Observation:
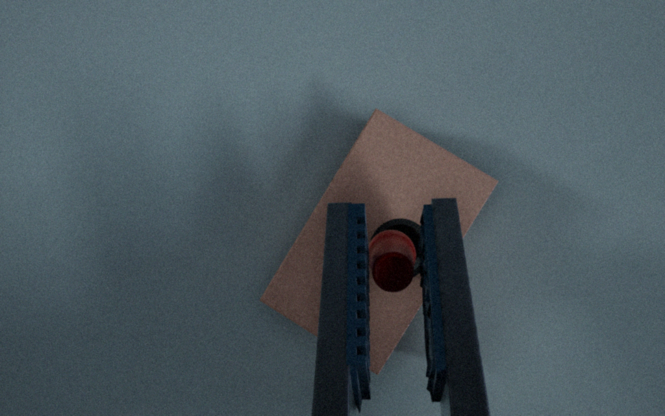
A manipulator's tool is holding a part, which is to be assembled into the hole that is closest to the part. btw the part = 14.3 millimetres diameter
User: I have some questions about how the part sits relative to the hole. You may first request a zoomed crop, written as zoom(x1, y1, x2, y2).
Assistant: zoom(330, 180, 470, 320)
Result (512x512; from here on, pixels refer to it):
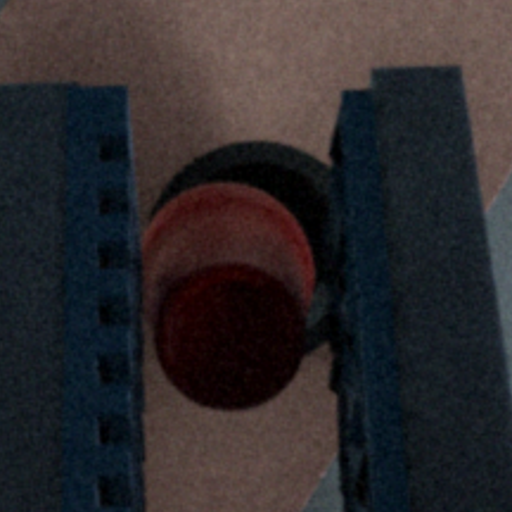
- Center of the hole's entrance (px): (256, 253)
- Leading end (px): (224, 268)
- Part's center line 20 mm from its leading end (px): (227, 308)
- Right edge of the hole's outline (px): (348, 254)
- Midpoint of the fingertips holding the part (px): (226, 180)
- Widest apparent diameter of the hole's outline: 183 px
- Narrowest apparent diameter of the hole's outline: 181 px
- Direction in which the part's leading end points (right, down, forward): [0.09, -0.07, 0.99]
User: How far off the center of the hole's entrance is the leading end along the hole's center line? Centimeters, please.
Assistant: Can't tell exactly from nearly end-on: probably 0.00 to 1.20 cm. A side view would help.
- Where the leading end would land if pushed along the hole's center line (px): (222, 260)
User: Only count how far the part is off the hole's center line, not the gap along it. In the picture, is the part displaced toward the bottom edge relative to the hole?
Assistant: Yes
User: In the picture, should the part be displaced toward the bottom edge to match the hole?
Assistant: No
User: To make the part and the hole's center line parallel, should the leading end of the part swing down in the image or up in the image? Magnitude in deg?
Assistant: 4° down
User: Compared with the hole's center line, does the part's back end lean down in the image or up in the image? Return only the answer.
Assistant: Down
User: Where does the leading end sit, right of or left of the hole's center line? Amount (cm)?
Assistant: 0.29 cm left
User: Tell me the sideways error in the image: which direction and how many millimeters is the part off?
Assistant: Left, 2.9 mm
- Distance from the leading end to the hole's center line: 0.30 cm
